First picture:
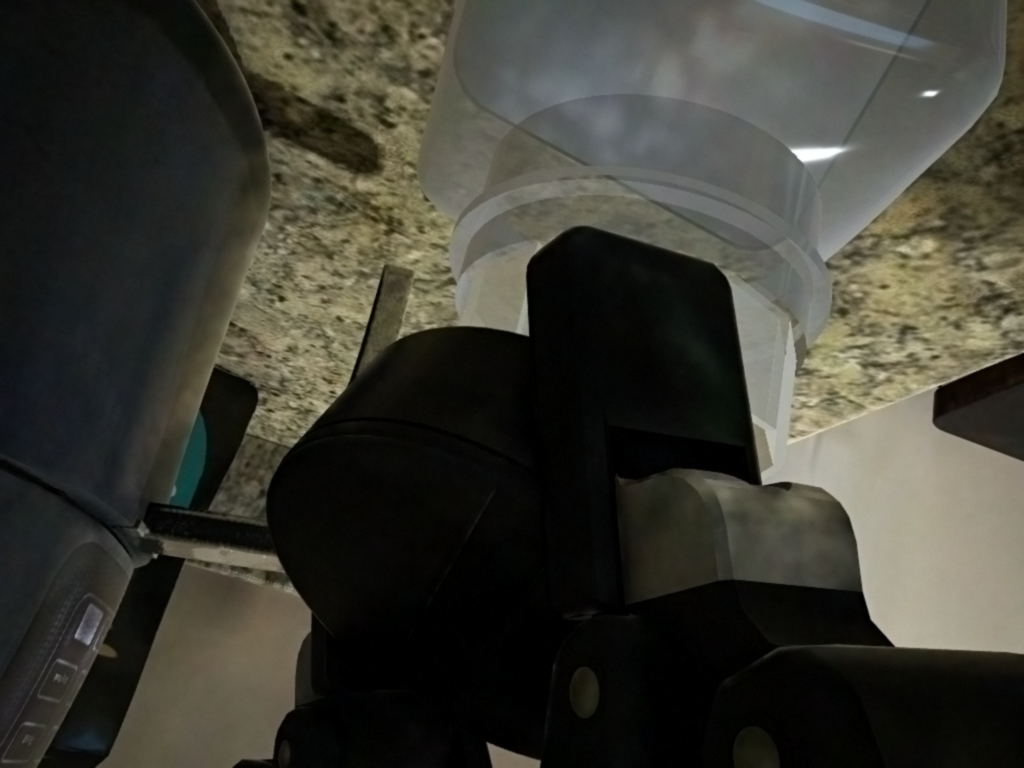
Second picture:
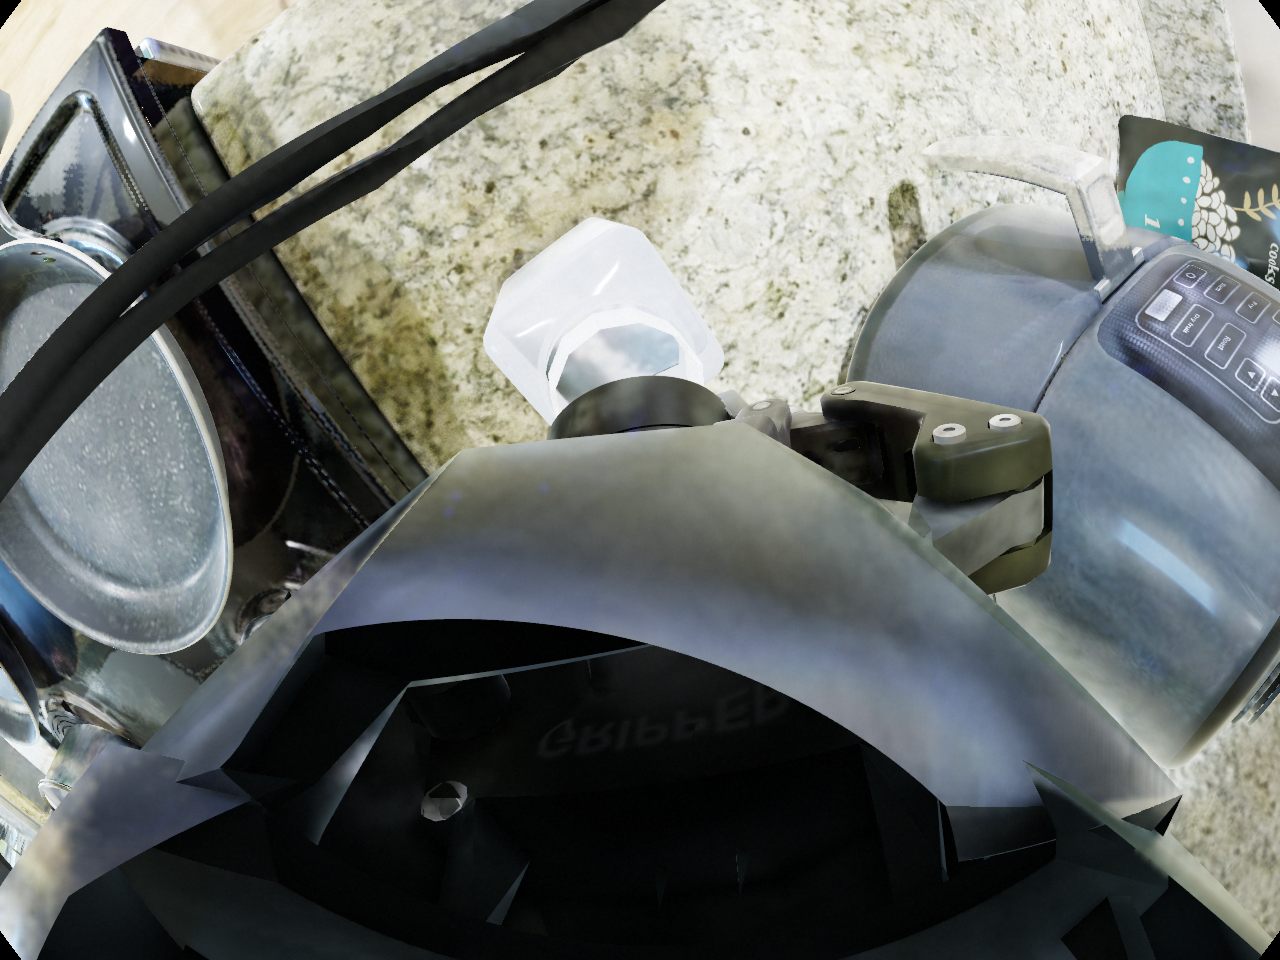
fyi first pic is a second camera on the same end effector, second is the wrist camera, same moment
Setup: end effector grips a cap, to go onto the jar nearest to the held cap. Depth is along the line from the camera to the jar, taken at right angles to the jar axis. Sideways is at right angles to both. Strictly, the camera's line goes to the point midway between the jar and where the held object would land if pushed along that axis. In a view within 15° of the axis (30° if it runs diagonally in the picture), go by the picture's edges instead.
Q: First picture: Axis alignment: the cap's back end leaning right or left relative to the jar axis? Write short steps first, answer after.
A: Leading end at [539, 496]
20 mm back along its center line: [460, 621]
If it were straight, that would be at [503, 658]
The difference has a component of 47.7 px left
At about 8.79 px/mm, that's 47.7 / 8.79 = 5.4 mm
Its back end leans asin(5.4 / 20) = 16° that way, so its leading end points right
=> Left

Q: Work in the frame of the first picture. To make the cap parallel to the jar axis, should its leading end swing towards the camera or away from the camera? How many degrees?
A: Towards, 20°

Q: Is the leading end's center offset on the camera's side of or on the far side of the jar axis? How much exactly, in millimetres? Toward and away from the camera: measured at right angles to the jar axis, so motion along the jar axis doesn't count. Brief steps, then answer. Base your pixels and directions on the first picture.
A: The first picture: leading end at [539, 496], jar at [606, 435]
The second picture: leading end at [639, 441], jar at [629, 395]
Let g be the gap along the axis, d the offset away from the first picture's camera, and s the offset to the right in the first picture
s ≈ -6.9 mm
In the first picture it looks 9.1 mm out along the axis: 0.93 g + 0.36 d + 0.01 s = 9.1
In the second picture it looks -3.0 mm across the axis (right is positive): 0.91 d - 0.42 s = -3.0
Solving: g = 12.4 mm, d = -6.5 mm
=> Camera's side, 6.5 mm
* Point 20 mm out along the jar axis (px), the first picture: [578, 579]
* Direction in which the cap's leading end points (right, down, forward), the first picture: [0.46, -0.62, 0.64]
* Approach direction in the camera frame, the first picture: [0.22, -0.90, 0.39]
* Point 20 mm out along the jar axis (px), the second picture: [642, 421]
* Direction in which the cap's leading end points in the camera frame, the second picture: [-0.14, -0.82, 0.56]
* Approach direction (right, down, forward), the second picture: [-0.18, -0.49, 0.85]
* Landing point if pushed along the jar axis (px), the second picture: [632, 424]
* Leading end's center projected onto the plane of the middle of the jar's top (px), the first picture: [558, 406]
